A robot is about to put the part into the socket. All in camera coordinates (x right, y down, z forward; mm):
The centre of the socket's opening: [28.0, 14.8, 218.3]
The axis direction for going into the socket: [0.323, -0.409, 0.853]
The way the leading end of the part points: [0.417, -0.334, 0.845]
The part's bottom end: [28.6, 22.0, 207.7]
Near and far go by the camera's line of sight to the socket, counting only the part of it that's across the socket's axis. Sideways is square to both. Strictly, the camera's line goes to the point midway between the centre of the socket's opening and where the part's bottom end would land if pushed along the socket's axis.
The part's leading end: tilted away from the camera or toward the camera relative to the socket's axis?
away
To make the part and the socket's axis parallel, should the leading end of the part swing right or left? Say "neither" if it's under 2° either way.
left
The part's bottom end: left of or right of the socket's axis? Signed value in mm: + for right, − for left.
5.0
